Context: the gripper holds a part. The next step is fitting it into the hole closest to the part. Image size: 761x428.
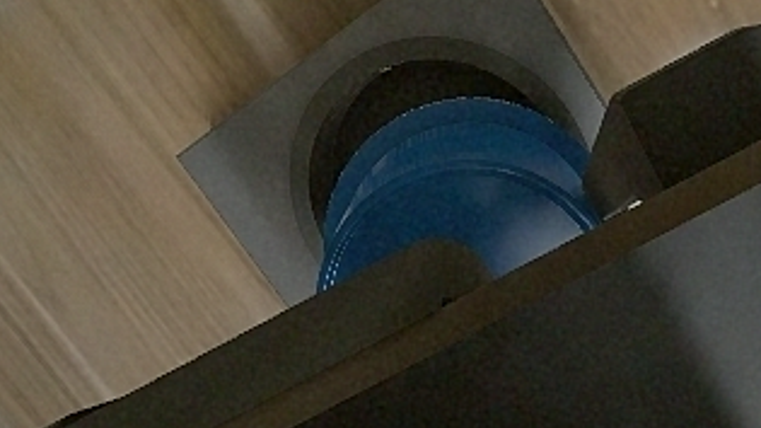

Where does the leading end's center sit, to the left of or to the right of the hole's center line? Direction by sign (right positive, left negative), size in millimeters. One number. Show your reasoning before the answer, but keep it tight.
Leading end at (472, 242), hole at (436, 197)
Gap along the axis ≈ 11.1 mm
Pushed straight in, it lands at (480, 227)
Its miss has a component of 43.4 px right
Scale that way ≈ 3.24 px/mm
Offset = 43.4 / 3.24 = 13.4 mm
=> 13.4
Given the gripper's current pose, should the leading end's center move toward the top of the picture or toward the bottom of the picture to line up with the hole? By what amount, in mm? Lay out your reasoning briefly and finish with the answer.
Leading end at (472, 242), hole at (436, 197)
Gap along the axis ≈ 11.1 mm
Pushed straight in, it lands at (480, 227)
Its miss has a component of 27.4 px toward the bottom of the picture
Scale that way ≈ 3.12 px/mm
Offset = 27.4 / 3.12 = 8.8 mm
=> Up, 8.8 mm
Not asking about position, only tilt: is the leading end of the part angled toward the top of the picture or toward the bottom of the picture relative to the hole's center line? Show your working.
Leading end at (472, 242)
10 mm back along its center line: (472, 254)
If it were straight, that would be at (465, 257)
The difference has a component of 3.7 px toward the top of the picture
At about 3.48 px/mm, that's 3.7 / 3.48 = 1.1 mm
Its tail end leans asin(1.1 / 10) = 6° that way, so its leading end points toward the bottom of the picture
=> Down
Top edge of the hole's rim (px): (432, 59)
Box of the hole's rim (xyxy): [308, 59, 574, 320]
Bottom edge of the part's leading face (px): (473, 376)
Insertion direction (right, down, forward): [0.17, -0.24, 0.96]
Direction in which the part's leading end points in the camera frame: [-0.02, -0.14, 0.99]
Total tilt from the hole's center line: 12°
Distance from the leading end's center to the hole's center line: 16.0 mm
